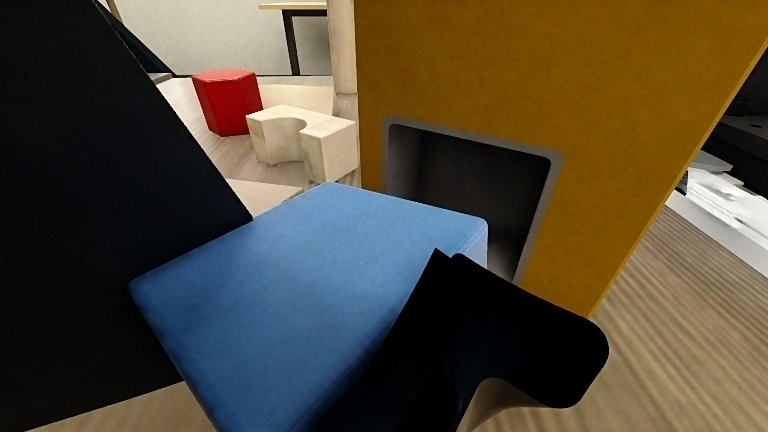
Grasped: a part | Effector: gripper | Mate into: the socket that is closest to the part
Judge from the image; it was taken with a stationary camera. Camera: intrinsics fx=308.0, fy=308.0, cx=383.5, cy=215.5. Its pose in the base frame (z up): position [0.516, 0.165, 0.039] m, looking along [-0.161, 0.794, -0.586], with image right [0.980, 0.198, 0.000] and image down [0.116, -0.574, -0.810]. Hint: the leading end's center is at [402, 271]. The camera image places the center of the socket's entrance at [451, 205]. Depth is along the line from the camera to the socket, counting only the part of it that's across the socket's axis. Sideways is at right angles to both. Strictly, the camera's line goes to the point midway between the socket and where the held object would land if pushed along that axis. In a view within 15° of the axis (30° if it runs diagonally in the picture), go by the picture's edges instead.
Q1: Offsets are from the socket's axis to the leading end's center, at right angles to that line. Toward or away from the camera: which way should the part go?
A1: Away from the camera

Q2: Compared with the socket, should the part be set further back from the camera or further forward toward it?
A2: Further back

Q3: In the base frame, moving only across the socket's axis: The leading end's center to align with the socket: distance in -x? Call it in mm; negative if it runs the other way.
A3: 2.1

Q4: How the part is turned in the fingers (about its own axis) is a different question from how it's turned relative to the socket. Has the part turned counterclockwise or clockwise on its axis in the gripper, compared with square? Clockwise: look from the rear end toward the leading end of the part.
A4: counterclockwise

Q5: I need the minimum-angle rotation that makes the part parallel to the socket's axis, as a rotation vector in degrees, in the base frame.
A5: [1, 0, 8]

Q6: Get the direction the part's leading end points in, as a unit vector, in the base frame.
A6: [0.49, 0.87, -0.01]

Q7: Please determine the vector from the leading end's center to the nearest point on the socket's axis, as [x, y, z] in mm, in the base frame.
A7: [-2.1, 0.8, -3.7]

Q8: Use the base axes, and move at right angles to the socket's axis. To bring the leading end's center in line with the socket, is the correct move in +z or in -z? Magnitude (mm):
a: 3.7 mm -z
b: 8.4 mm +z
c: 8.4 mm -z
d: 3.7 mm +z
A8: a

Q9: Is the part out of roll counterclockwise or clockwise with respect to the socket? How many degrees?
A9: counterclockwise, 11 degrees

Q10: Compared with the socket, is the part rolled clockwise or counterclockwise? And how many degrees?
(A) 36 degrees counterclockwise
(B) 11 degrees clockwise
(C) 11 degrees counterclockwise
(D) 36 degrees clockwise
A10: C
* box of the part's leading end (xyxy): [325, 178, 494, 374]
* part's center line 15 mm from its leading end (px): [333, 332]
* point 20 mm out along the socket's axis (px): [411, 254]
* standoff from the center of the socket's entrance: 27.9 mm
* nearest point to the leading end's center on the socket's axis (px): [390, 281]
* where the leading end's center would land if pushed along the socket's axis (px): [462, 195]
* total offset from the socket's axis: 4.3 mm
